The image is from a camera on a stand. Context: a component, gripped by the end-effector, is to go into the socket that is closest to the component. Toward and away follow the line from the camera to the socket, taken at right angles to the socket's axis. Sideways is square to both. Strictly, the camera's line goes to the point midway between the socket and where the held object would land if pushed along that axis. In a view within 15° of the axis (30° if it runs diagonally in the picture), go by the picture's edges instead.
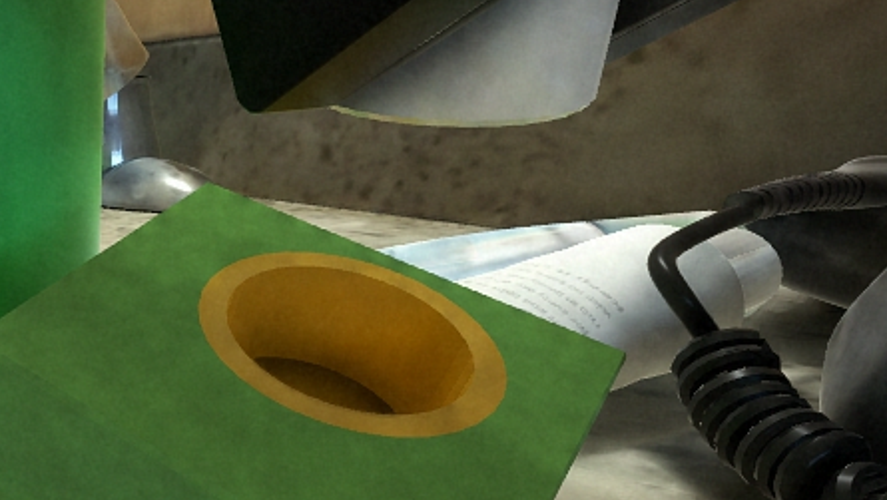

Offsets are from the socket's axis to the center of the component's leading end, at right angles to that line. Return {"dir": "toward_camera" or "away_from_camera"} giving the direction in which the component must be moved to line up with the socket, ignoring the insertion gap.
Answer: {"dir": "away_from_camera"}
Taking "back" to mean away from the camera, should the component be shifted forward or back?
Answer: back
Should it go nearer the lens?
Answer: No
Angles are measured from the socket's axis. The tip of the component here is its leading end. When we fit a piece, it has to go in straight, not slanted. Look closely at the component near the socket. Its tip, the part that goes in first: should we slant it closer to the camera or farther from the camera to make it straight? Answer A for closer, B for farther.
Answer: B
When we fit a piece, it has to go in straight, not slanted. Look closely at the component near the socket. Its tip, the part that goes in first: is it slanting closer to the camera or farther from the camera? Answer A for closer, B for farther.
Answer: A
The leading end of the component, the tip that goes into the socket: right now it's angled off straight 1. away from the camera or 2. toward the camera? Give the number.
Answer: 2
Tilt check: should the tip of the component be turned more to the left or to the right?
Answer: left
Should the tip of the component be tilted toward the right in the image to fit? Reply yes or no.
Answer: no
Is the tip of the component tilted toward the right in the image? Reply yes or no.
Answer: yes
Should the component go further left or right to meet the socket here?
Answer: right
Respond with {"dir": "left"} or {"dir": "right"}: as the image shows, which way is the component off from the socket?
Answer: {"dir": "left"}
